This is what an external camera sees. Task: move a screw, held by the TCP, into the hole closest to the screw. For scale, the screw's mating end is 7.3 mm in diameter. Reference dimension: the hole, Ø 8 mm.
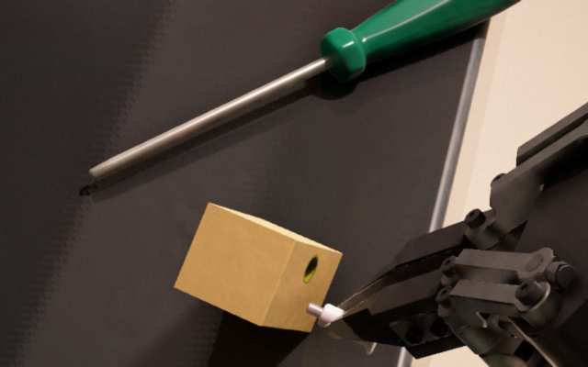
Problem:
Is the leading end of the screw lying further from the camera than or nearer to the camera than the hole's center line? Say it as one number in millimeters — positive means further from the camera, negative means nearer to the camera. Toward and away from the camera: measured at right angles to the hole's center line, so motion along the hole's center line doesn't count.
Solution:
-0.5
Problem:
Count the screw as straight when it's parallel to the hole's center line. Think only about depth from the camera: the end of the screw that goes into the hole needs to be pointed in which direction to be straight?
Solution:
Away from the camera
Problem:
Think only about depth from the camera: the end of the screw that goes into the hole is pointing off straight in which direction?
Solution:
Toward the camera
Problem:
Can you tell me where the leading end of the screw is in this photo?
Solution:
(307,307)
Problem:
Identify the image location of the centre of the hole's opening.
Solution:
(310,269)
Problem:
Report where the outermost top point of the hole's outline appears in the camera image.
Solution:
(316,257)
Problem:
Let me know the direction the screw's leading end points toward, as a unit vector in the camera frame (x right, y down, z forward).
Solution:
[-0.91, -0.40, 0.14]
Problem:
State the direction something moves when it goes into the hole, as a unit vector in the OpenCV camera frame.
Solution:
[-0.86, -0.36, 0.35]
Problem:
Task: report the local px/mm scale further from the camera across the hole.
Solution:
1.1
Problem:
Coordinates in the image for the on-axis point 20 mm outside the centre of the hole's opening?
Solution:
(368,293)
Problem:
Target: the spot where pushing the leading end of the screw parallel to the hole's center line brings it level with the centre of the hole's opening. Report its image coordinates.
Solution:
(295,302)
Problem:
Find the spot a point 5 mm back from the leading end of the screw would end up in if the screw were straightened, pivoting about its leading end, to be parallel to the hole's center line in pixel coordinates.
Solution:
(321,313)
